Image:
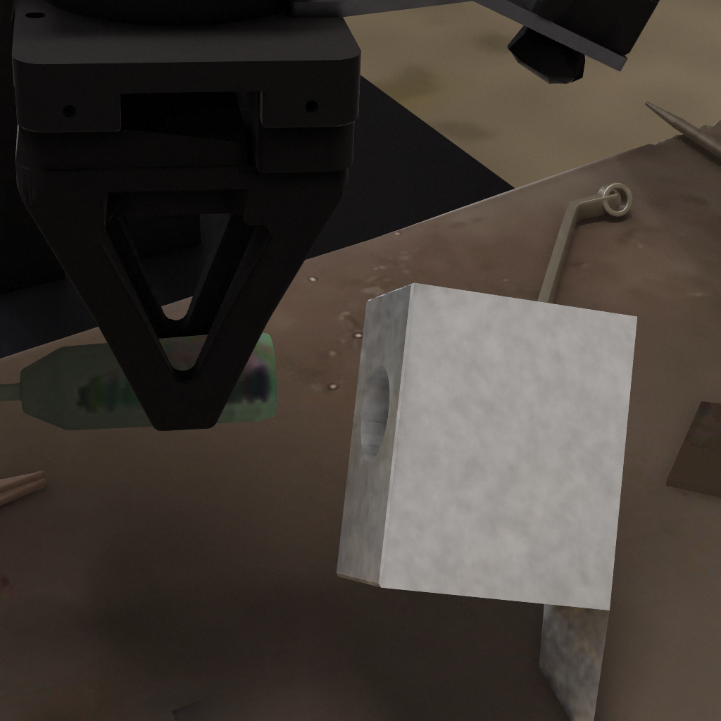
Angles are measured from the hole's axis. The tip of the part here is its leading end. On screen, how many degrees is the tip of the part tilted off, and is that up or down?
11°, up
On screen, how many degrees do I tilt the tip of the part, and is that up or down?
11°, down
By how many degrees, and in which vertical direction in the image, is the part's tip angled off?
11° up
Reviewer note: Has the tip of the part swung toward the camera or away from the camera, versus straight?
The tip has swung 6° toward the camera.
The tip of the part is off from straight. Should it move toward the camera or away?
away
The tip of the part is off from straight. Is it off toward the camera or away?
toward
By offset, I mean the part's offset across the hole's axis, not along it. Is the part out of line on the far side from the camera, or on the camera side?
On the far side from the camera, 4.9 mm.
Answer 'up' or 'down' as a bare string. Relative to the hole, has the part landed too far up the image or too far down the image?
up
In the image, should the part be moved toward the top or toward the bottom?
Bottom
